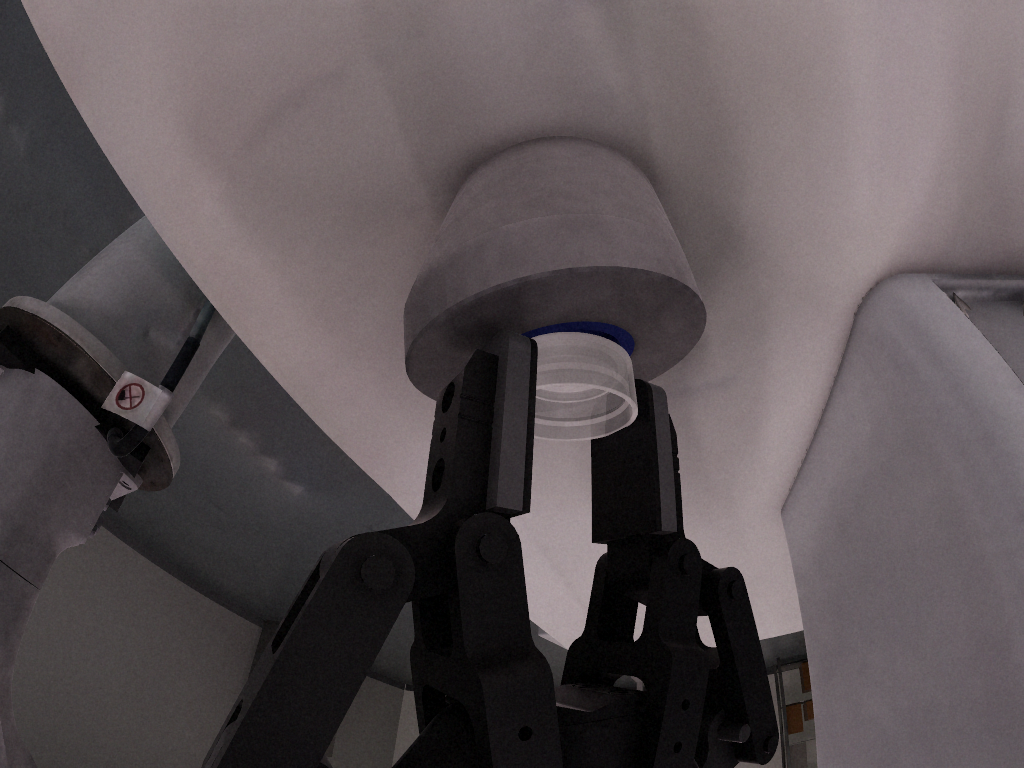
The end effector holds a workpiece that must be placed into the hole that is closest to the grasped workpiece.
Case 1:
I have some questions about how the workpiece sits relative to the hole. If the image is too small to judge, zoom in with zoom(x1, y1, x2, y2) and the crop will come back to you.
zoom(430, 250, 650, 470)
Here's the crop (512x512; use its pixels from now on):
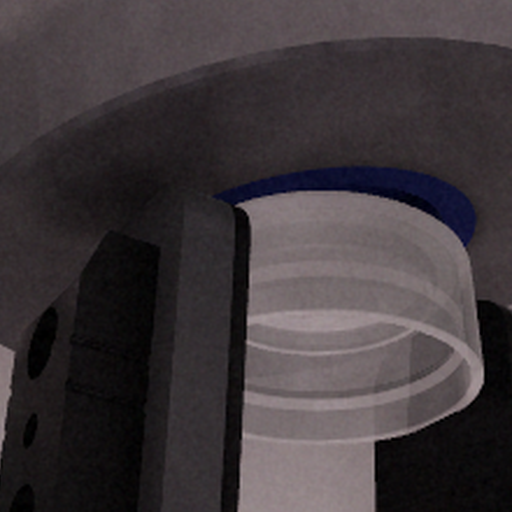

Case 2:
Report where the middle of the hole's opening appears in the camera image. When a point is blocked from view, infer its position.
x=302, y=258

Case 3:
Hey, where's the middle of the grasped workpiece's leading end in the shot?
x=318, y=271

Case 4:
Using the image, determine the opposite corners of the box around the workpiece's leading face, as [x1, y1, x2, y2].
[167, 186, 468, 338]

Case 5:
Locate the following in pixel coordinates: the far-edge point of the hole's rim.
x=313, y=311

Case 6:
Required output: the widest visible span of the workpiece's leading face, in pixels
302

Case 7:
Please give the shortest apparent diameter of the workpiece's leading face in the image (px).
152

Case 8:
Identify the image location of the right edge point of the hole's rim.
x=444, y=230

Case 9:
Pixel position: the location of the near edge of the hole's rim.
x=288, y=191

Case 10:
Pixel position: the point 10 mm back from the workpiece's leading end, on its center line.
x=319, y=359

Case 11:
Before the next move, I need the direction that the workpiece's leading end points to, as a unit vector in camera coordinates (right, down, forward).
[0.04, -0.89, 0.46]

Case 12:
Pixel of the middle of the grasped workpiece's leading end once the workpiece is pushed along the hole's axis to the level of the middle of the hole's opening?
x=309, y=228

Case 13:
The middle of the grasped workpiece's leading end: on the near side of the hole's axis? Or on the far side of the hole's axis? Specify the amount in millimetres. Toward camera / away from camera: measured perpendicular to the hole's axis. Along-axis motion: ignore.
7 mm to the near side

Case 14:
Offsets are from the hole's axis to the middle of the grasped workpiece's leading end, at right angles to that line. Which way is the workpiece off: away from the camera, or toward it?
toward

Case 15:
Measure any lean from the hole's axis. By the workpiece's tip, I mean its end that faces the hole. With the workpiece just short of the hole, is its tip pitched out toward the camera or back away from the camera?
Back away from the camera

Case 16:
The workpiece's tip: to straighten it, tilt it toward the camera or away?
Toward, by 6.5°.
